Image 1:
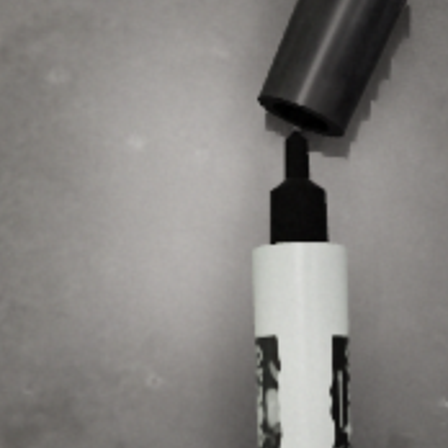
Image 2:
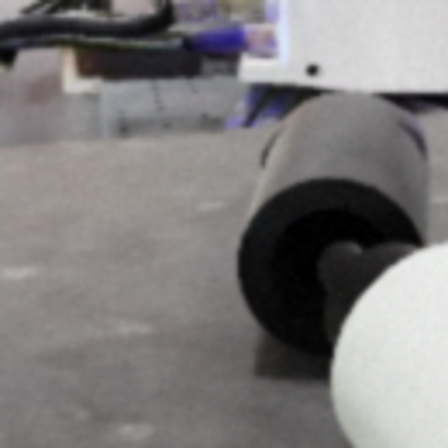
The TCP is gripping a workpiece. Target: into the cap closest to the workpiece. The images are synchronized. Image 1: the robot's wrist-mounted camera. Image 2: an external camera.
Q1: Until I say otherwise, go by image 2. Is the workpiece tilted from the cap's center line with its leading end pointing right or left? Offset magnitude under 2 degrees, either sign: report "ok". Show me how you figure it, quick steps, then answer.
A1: Leading end at (332, 257)
10 mm back along its center line: (380, 301)
If it were straight, that would be at (323, 305)
The difference has a component of 55.1 px right
At about 13.62 px/mm, that's 55.1 / 13.62 = 4.0 mm
Its rear end leans asin(4.0 / 10) = 24° that way, so its leading end points left
=> Left

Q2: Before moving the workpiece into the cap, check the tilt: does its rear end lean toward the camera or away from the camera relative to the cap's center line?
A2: Toward

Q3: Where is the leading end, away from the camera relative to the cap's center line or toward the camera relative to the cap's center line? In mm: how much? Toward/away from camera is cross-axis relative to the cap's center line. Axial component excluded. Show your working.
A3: Image 2: leading end at (332, 257), cap at (331, 268)
Image 1: leading end at (295, 129), cap at (300, 116)
Let g be the gap along the axis, d the offset away from image 2's camera, and s the offset to the right in image 2
s ≈ -0.1 mm
In image 2 it looks -0.9 mm out along the axis: 0.36 g + 0.93 d = -0.9
In image 1 it looks 2.3 mm out along the axis: 0.97 g + 0.23 d + 0.02 s = 2.3
Solving: g = 2.9 mm, d = -2.1 mm
=> 2.1 mm toward
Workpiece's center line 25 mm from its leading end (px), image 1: (300, 273)
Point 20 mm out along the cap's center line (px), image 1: (255, 221)
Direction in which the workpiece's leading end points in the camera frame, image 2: [-0.37, -0.19, 0.91]
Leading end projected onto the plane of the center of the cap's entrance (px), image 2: (334, 246)
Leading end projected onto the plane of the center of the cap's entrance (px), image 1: (302, 114)

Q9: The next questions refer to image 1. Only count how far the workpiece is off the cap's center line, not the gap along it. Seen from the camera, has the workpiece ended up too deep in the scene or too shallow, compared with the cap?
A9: Too shallow

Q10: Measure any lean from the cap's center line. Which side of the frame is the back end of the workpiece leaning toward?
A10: Right

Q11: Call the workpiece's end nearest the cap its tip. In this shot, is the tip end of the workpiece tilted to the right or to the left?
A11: It's tilted to the left.
